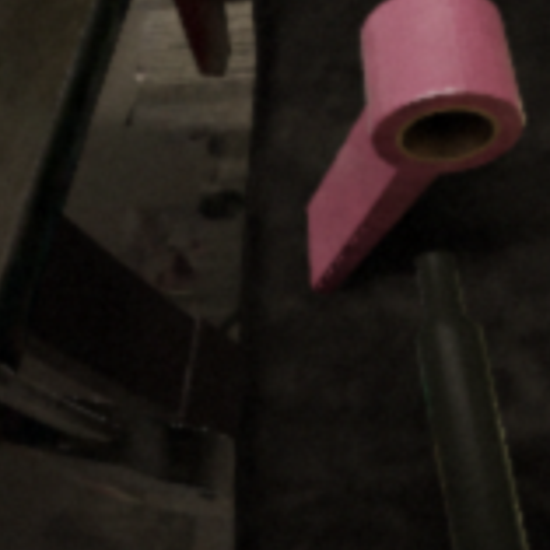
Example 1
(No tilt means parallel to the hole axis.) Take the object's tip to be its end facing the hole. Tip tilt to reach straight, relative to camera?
12° away from the camera.
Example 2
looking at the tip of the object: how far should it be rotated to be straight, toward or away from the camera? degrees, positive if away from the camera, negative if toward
+12°
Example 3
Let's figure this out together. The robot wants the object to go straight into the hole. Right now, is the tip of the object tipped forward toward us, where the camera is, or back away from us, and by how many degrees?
Forward toward us, 12 degrees.
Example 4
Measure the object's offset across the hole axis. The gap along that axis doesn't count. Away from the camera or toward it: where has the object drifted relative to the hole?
Away from it
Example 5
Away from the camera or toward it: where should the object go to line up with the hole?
Toward it
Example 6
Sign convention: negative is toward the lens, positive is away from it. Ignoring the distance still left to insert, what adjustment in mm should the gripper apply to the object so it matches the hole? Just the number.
-7
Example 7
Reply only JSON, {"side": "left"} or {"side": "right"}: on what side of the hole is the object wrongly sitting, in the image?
{"side": "left"}
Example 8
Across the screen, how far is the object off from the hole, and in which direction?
5 mm to the left
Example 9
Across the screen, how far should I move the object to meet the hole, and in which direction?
5 mm to the right
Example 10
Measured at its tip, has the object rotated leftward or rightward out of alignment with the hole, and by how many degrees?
Leftward, 2°
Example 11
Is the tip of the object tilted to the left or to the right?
The tip is tilted to the left.
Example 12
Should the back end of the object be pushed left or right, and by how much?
Left, 2°
